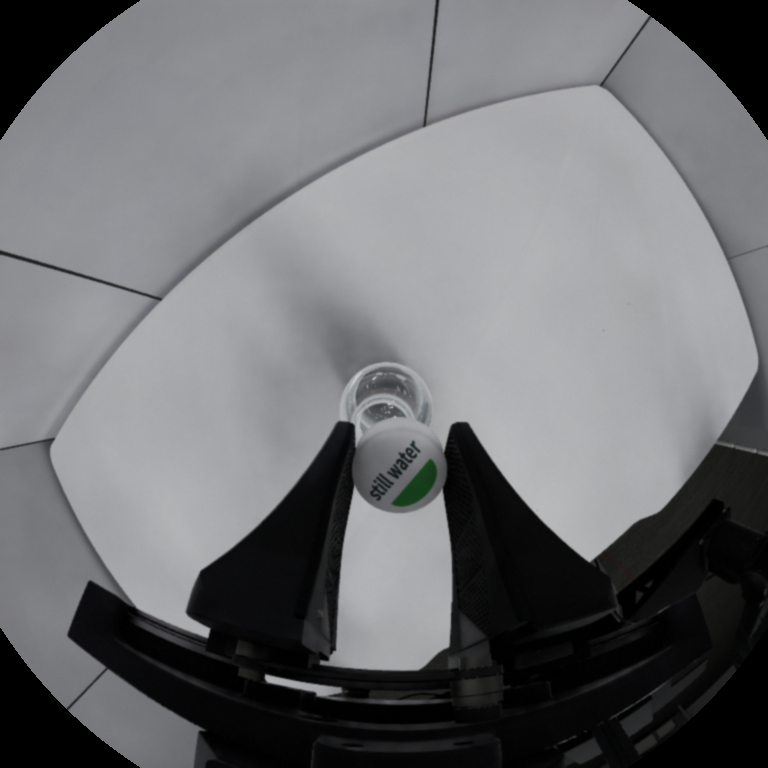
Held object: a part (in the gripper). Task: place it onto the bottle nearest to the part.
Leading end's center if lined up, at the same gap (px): (381, 438)
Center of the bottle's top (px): (382, 430)

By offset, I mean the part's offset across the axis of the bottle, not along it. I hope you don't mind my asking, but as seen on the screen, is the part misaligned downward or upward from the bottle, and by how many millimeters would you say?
Downward, 8 mm
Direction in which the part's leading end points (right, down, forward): [0.04, -0.17, 0.99]
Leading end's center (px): (399, 459)

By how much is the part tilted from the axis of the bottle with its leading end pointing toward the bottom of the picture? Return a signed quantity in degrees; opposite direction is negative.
-8
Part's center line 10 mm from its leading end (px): (399, 471)
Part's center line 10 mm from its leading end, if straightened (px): (399, 467)
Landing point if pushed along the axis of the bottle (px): (398, 450)

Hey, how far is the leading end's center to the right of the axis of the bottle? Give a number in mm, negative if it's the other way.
+6
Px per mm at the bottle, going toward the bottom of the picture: 2.5
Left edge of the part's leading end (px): (354, 458)

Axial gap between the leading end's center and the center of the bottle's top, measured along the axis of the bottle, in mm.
Hard to tell from nearly end-on: probably 4 to 18 mm. A side view would help.
